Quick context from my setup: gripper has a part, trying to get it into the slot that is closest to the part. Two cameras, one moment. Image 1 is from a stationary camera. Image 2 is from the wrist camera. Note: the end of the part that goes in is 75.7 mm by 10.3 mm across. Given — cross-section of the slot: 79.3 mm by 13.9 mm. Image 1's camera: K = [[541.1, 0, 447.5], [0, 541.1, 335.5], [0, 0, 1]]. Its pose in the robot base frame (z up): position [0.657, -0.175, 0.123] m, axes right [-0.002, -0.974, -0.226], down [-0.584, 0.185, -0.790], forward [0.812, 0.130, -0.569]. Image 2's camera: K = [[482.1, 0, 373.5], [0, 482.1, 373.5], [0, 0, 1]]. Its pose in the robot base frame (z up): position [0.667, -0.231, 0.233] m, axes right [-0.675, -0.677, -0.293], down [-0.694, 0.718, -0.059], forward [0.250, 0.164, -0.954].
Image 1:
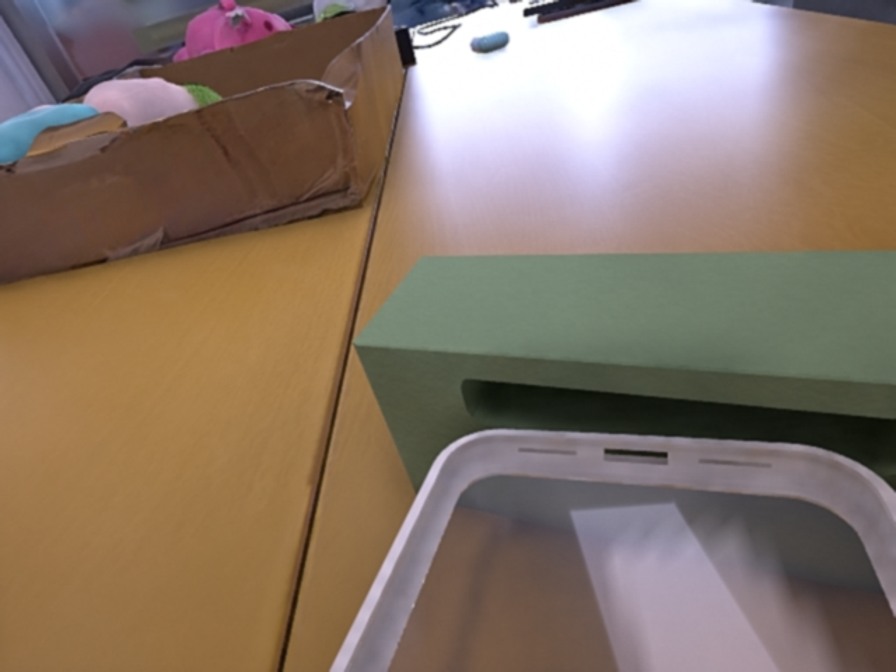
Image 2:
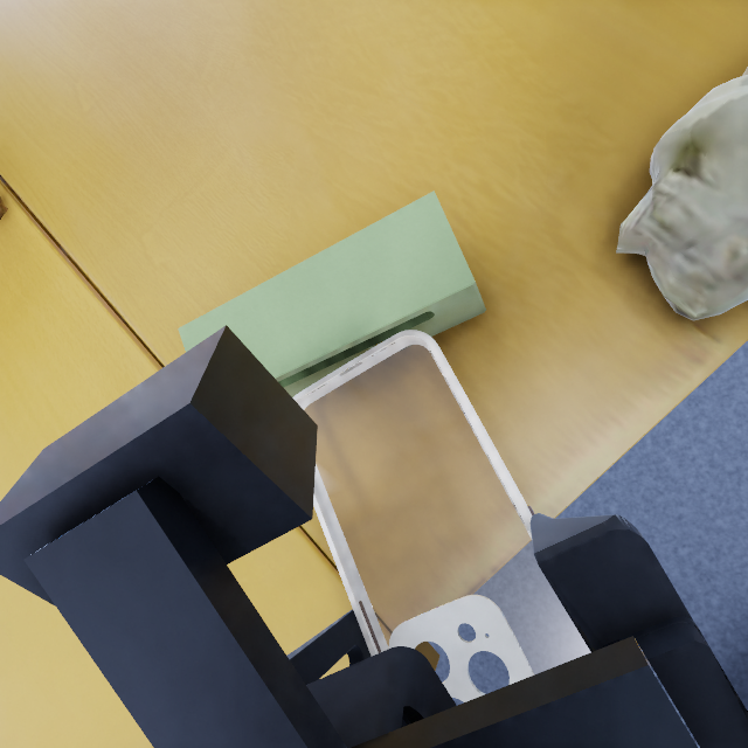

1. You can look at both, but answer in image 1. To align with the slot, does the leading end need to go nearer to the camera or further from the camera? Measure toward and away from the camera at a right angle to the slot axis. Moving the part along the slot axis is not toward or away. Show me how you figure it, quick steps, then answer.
Image 1: leading end at (634, 449), slot at (653, 422)
Image 2: leading end at (348, 365), slot at (348, 353)
Let g be the gap along the axis, d the offset away from image 1's camera, and s the offset to the right in image 1
s ≈ -2.5 mm
In image 1 it looks 5.7 mm out along the axis: 0.73 g + 0.69 d + 0.01 s = 5.7
In image 2 it looks 4.8 mm out along the axis: 0.97 g + 0.22 d - 0.04 s = 4.8
Solving: g = 3.9 mm, d = 4.2 mm
=> nearer
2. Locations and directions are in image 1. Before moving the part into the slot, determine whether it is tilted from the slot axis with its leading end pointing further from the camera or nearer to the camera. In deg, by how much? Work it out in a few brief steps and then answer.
If it were straight, the part would be seen about 50° from end-on
It's seen about 39° from end-on
Its tail end leans 50 - 39 = 11° nearer to the camera, so its leading end points further from the camera
=> further, 11 degrees
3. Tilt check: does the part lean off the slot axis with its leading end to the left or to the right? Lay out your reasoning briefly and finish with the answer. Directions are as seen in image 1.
Leading end at (634, 449)
30 mm back along its center line: (631, 580)
If it were straight, that would be at (609, 596)
The difference has a component of 19.5 px to the right
At about 7.18 px/mm, that's 19.5 / 7.18 = 2.7 mm
Its tail end leans asin(2.7 / 30) = 5° that way, so its leading end points to the left
=> left
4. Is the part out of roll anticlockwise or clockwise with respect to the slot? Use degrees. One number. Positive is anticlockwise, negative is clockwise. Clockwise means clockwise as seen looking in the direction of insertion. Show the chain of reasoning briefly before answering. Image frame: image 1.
Across its leading end, its midline runs from (483, 440) to (820, 460)
Matched to the slot, that would run from (483, 440) to (819, 460)
So it's rolled about 0°
=> 0
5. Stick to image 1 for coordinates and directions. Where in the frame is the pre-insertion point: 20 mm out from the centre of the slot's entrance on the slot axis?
(640, 509)
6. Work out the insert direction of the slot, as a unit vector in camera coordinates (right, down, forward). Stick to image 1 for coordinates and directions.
[0.37, -0.61, 0.70]
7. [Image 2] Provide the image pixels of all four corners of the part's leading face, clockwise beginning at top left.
(286, 397), (405, 325), (411, 331), (297, 400)
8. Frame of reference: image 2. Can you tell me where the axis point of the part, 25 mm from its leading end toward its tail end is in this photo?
(371, 415)
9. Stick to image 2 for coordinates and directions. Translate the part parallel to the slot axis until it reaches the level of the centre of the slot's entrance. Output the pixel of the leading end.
(345, 357)
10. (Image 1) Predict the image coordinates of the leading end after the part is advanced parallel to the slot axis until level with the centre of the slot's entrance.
(637, 435)
